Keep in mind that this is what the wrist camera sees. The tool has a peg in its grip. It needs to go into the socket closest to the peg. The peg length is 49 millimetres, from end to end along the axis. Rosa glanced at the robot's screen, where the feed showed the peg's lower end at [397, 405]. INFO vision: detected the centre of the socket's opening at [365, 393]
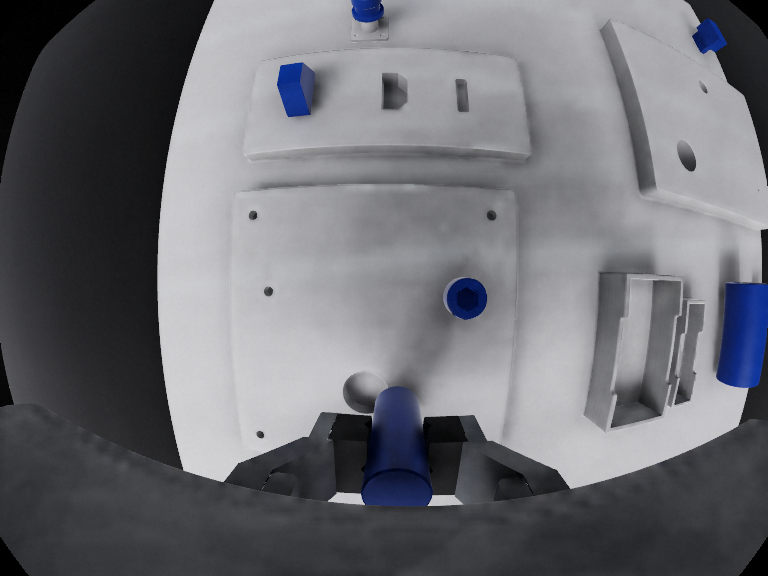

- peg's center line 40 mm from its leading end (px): [397, 473]
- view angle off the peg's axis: 25.8°
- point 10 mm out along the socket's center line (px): [362, 403]
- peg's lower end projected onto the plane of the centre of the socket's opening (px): [397, 400]
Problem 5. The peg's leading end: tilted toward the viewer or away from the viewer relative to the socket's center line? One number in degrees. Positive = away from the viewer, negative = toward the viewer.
-1.9
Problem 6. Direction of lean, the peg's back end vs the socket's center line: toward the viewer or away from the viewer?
away
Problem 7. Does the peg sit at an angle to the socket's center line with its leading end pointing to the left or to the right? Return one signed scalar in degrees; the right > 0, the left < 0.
-0.7
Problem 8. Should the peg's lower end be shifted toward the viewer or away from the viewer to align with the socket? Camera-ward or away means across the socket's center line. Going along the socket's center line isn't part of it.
toward
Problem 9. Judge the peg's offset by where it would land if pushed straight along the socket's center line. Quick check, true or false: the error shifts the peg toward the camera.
False
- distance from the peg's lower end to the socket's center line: 12.3 mm
